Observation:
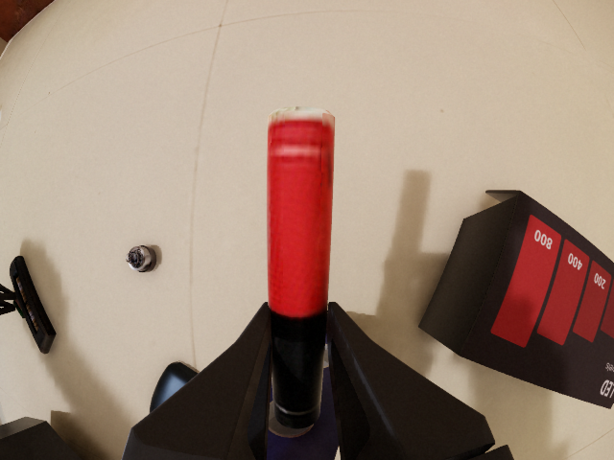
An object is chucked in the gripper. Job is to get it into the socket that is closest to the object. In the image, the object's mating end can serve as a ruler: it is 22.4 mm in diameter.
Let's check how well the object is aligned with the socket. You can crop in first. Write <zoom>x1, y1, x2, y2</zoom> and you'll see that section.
<zoom>200, 250, 410, 460</zoom>
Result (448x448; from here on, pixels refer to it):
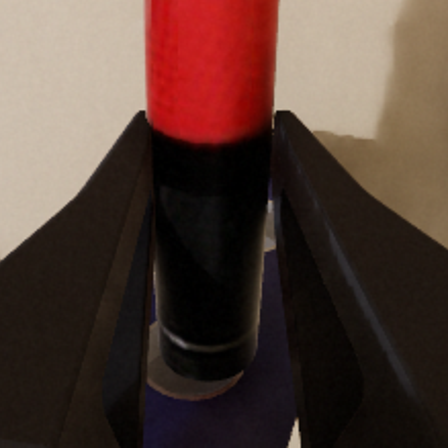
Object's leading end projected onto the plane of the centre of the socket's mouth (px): x=206, y=355
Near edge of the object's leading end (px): x=204, y=385
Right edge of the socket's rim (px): x=241, y=359
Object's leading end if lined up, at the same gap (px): x=190, y=348
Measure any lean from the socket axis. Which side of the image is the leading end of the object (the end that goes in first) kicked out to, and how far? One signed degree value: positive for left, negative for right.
-4°
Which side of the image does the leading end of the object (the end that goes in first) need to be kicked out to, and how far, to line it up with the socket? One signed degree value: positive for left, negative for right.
4°
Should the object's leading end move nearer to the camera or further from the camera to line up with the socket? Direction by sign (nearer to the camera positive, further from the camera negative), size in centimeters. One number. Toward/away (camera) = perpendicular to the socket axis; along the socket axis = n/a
0.0
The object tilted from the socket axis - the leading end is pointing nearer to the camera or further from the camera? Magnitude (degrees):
5° nearer
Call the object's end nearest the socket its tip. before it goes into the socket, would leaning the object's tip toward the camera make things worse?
yes
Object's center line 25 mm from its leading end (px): x=207, y=276
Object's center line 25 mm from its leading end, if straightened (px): x=214, y=283
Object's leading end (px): x=207, y=349
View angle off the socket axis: 34°
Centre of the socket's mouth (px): x=190, y=354
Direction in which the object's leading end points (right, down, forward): [-0.02, 0.98, 0.22]
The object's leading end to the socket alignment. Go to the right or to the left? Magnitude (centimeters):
0.4 cm left
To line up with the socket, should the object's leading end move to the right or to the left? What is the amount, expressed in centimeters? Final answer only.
0.4 cm left
